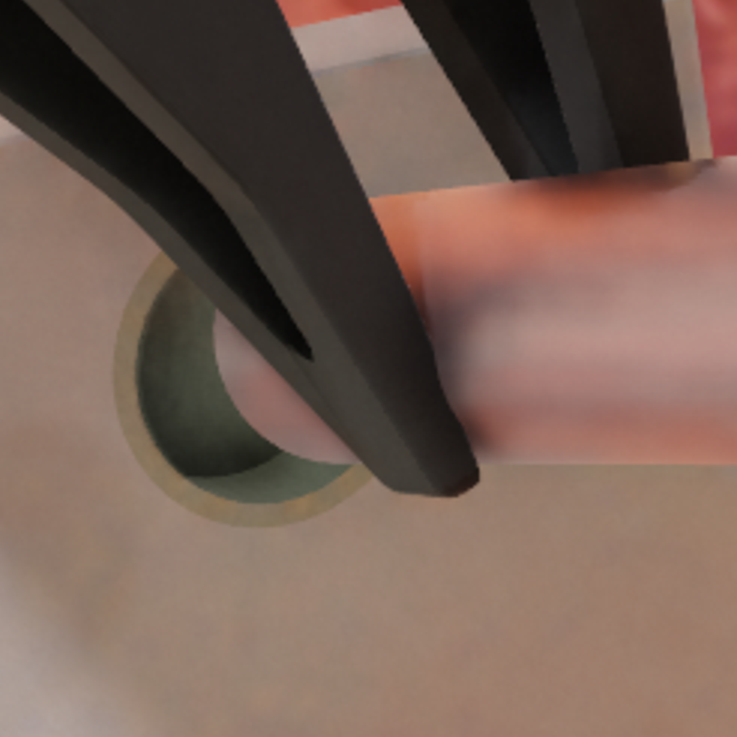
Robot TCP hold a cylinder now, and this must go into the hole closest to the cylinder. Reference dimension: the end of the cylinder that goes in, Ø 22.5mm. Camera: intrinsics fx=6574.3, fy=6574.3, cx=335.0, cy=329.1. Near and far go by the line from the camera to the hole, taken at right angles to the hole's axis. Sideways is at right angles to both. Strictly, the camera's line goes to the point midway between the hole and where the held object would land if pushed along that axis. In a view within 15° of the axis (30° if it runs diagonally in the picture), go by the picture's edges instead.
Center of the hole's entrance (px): (269, 364)
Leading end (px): (338, 333)
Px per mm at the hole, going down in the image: 11.1
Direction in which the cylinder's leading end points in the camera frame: [-0.31, 0.02, 0.95]
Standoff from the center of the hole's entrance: 24.7 mm
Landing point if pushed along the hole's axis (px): (234, 290)
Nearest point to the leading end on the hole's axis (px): (373, 409)

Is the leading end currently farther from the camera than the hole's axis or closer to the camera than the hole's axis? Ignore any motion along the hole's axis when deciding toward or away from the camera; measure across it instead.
Closer

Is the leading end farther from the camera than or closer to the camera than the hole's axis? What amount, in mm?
Closer, 5.9 mm

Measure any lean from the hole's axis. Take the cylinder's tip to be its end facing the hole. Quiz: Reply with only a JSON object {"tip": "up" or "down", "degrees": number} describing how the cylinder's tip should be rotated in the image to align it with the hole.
{"tip": "up", "degrees": 7.8}

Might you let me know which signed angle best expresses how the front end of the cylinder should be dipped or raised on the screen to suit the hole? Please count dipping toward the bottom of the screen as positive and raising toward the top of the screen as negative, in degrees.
-7.8°

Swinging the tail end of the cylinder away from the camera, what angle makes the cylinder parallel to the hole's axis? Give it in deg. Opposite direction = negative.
+7.5
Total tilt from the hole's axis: 10.8 degrees
